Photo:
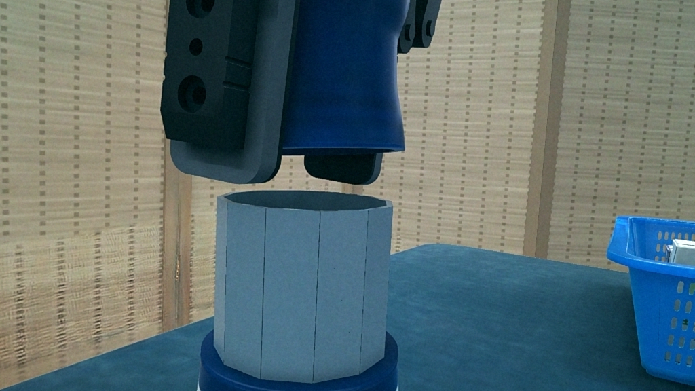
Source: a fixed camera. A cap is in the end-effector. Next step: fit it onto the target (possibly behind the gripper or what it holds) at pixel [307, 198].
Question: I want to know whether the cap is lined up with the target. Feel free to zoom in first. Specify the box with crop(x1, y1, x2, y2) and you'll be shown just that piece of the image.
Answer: crop(110, 0, 460, 350)
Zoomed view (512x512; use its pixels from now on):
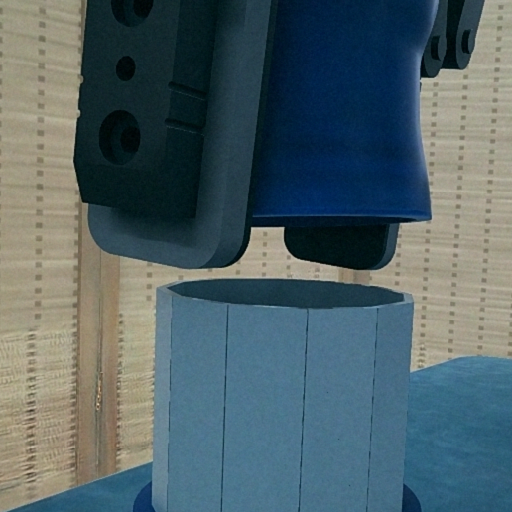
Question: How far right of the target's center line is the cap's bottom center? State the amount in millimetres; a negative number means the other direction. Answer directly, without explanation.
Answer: -0.5
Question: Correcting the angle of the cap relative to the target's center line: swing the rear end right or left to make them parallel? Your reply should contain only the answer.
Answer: Right
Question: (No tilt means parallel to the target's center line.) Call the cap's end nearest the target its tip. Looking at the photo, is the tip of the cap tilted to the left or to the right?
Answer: To the right.
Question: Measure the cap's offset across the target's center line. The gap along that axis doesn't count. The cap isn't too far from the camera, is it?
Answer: Yes, it is.
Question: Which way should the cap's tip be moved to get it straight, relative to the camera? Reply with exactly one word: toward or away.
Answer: away
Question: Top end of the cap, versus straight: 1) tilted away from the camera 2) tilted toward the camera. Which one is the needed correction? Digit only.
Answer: 2
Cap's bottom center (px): x=288, y=222
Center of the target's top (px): x=288, y=290
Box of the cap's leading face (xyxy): [141, 215, 431, 227]
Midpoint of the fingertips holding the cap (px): x=270, y=234
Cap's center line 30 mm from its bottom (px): x=284, y=37
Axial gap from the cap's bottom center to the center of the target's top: 10.7 mm
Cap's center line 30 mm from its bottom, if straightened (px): x=296, y=35
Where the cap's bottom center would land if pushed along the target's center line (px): x=285, y=287
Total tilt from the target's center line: 5°
